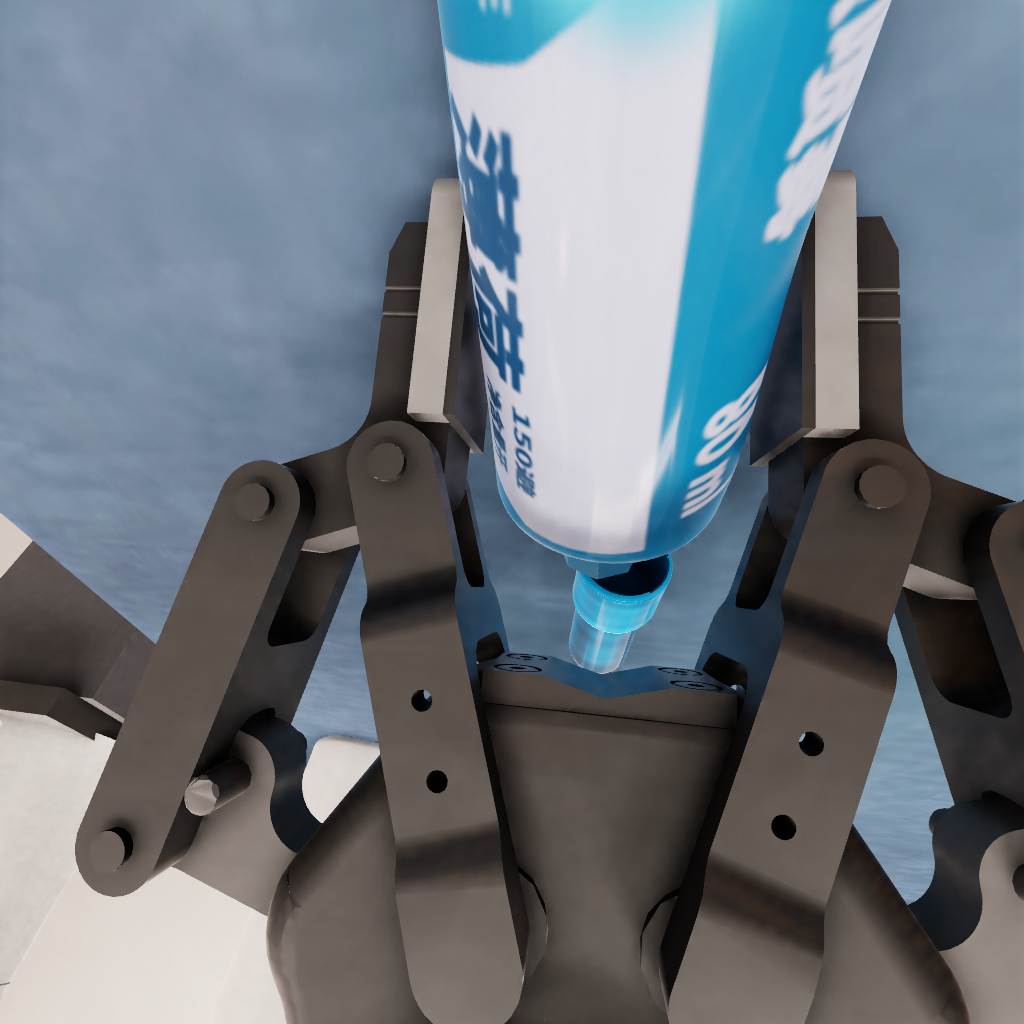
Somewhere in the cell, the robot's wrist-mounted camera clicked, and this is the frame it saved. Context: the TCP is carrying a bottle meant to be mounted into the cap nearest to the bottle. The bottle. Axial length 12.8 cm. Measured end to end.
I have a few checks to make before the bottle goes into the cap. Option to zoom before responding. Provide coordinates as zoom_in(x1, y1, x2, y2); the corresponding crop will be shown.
zoom_in(390, 270, 740, 620)
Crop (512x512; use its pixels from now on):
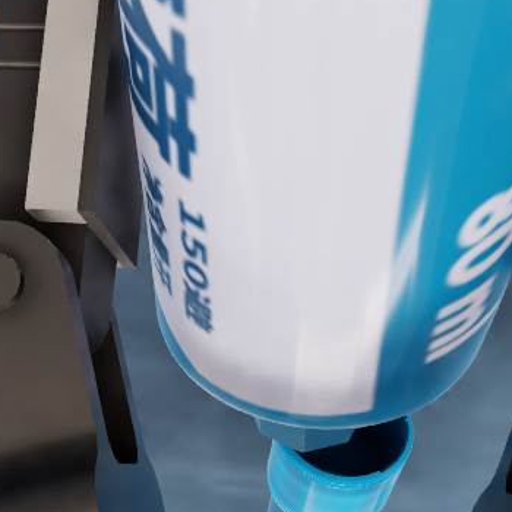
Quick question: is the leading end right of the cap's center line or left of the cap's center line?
Left
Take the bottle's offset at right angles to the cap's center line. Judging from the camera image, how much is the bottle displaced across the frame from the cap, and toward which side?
6.7 mm toward the left
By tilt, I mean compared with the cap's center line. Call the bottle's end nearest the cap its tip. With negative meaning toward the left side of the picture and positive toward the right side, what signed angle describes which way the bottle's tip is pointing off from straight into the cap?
+5°
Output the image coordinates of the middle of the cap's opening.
(344, 422)
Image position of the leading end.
(306, 403)
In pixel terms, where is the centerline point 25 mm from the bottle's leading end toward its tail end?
(316, 294)
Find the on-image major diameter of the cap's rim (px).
126
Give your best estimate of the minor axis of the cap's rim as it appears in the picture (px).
98
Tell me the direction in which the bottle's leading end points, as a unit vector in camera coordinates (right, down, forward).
[0.06, 0.64, 0.76]
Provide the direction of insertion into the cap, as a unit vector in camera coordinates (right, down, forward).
[-0.02, 0.64, 0.77]
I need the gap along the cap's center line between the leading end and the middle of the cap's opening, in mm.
4.8
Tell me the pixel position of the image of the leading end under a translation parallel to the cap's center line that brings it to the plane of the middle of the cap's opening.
(302, 420)
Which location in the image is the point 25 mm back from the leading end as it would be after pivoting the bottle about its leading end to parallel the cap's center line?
(331, 295)
